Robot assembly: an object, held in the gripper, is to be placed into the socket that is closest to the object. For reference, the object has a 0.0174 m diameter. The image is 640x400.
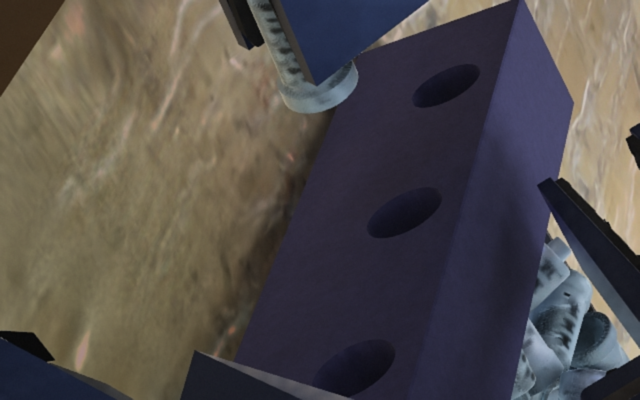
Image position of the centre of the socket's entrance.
(404, 212)

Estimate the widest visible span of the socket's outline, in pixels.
84

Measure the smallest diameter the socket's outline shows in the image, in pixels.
36

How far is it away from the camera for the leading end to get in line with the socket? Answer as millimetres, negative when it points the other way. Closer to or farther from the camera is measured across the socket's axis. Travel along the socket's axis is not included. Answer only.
-7.1

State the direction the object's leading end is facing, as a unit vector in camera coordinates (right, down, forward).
[0.33, 0.71, 0.62]

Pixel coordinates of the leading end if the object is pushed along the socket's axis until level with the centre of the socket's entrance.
(386, 206)

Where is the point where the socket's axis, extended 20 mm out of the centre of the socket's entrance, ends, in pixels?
(365, 140)

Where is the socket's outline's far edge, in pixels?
(395, 196)

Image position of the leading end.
(321, 88)

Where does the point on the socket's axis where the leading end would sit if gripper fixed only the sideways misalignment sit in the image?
(338, 92)

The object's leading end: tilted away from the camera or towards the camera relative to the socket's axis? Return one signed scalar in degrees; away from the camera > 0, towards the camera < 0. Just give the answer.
14

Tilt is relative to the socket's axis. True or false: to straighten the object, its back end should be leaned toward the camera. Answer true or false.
false

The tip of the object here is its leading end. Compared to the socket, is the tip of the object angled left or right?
Left.

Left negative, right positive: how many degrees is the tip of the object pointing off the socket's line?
-4°

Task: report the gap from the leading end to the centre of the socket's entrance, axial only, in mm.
33.1

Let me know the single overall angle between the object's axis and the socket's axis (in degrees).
15
